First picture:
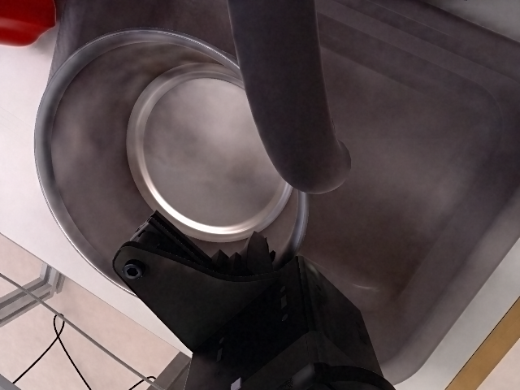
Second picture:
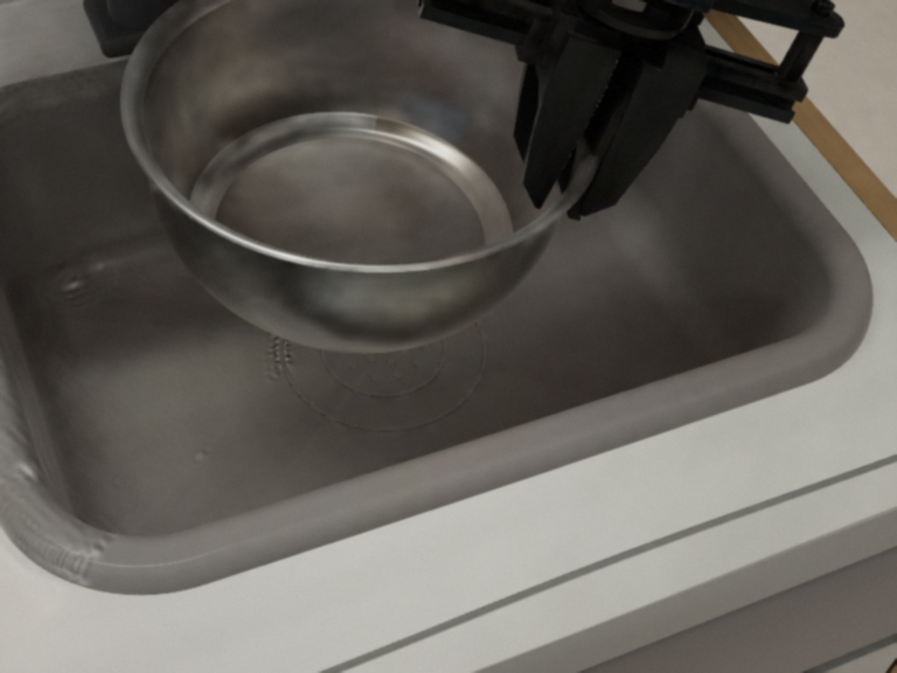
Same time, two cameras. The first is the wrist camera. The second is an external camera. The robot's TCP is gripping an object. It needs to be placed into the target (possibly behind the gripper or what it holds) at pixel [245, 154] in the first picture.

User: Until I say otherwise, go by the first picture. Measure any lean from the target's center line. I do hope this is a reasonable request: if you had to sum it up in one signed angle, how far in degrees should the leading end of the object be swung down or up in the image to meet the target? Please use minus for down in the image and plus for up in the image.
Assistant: -3.9°
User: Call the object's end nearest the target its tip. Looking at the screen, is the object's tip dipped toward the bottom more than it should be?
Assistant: No
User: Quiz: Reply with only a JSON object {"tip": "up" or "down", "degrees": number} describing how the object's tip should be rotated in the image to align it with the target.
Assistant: {"tip": "down", "degrees": 3.9}
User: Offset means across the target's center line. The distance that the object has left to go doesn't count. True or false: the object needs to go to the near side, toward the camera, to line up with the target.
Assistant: True
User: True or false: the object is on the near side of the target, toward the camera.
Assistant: False
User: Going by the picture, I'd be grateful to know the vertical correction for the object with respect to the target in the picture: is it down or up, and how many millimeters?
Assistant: Down, 5.8 mm
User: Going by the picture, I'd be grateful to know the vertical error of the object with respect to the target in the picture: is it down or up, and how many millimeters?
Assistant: Up, 5.8 mm
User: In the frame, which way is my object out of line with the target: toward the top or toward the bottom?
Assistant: top
